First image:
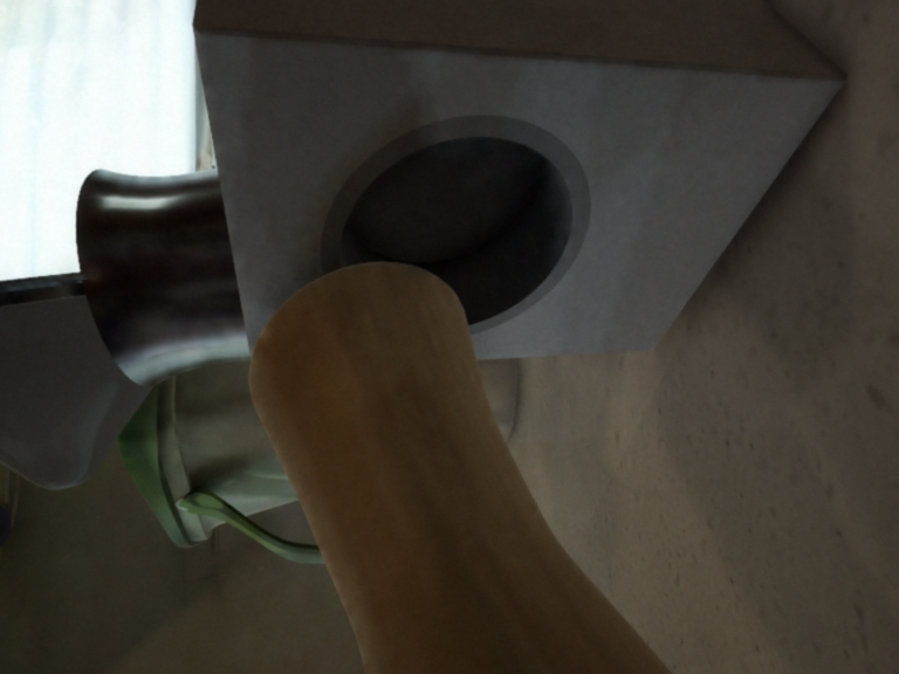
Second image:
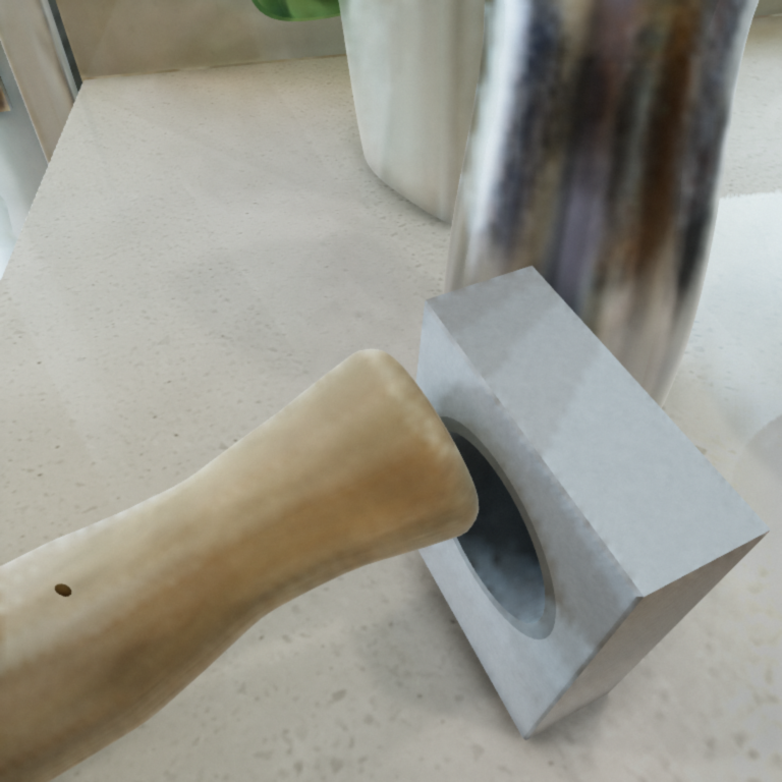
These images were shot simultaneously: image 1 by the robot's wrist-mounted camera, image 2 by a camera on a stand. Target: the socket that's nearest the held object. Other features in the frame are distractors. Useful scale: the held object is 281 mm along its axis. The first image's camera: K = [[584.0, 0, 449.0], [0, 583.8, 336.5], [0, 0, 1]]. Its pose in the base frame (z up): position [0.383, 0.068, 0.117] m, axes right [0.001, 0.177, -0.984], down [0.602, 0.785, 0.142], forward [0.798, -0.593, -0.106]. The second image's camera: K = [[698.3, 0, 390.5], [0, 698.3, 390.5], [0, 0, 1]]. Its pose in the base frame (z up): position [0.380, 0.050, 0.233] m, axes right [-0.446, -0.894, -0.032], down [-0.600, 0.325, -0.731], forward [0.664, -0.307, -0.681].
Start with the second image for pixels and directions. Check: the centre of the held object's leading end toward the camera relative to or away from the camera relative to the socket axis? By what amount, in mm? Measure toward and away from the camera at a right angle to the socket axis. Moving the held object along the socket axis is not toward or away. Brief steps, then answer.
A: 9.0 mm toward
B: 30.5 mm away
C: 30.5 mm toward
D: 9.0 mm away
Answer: The second image: leading end at (430, 428), socket at (483, 525)
The first image: leading end at (353, 340), socket at (457, 249)
Let g be the gap along the axis, d the offset away from the second image's camera, and s the offset downward in the second image
s ≈ -24.2 mm
In the second image it looks 1.8 mm out along the axis: 0.94 g + 0.35 d + 0.03 s = 1.8
In the first image it looks -23.6 mm across the axis (right is positive): 0.69 d + 0.72 s = -23.6
Solving: g = 6.0 mm, d = -9.0 mm
Answer: A
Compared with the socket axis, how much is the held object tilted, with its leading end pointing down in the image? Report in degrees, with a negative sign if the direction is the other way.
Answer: -9
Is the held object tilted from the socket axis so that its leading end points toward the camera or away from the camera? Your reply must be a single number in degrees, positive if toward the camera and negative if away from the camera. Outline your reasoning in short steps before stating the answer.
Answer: If it were straight, the held object would be seen about 70° from end-on
It's seen about 80° from end-on
Its back end leans 80 - 70 = 10° away from the camera, so its leading end points toward the camera
Answer: 10
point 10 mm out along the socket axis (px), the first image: (468, 290)
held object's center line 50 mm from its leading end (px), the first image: (462, 593)
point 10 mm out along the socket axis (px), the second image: (445, 542)
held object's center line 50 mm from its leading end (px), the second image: (225, 550)
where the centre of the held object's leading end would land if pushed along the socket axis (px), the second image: (453, 419)
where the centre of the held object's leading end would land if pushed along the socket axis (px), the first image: (351, 317)
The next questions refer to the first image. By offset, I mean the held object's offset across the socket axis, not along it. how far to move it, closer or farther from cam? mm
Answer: closer, 13.7 mm
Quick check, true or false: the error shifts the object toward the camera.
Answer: False
